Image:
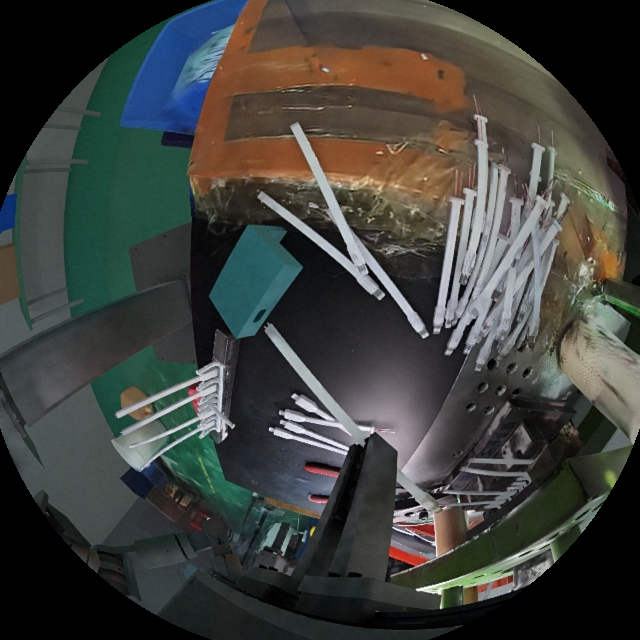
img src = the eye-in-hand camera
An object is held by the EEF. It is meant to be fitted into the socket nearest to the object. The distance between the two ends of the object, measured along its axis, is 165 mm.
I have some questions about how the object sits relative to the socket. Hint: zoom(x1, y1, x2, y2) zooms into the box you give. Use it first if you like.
zoom(220, 270, 320, 370)
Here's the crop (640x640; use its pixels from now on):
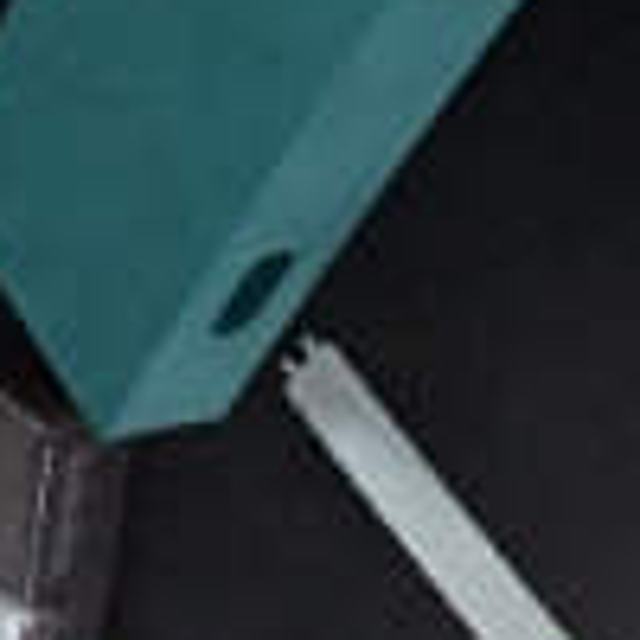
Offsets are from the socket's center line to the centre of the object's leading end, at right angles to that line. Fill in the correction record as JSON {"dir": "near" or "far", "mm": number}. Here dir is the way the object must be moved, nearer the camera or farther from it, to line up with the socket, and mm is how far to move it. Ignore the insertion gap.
{"dir": "near", "mm": 2.2}
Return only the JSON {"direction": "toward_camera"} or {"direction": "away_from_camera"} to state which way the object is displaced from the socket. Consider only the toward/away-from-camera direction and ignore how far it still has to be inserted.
{"direction": "away_from_camera"}
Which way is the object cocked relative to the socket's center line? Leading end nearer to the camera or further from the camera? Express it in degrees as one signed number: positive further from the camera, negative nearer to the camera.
-5.0
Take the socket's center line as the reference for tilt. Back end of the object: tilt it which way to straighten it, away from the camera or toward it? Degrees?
Toward the camera, 5.0°
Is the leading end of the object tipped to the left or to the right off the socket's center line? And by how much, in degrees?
left, 1.3°
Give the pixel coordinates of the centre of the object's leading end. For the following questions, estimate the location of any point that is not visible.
(294, 349)
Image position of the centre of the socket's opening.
(252, 294)
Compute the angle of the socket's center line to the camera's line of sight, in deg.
63.0°
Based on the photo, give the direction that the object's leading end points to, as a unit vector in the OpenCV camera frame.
[-0.66, -0.73, 0.20]
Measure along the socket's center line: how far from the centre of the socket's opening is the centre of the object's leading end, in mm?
6.0 mm
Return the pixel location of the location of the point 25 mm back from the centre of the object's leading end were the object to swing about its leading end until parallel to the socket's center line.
(460, 561)
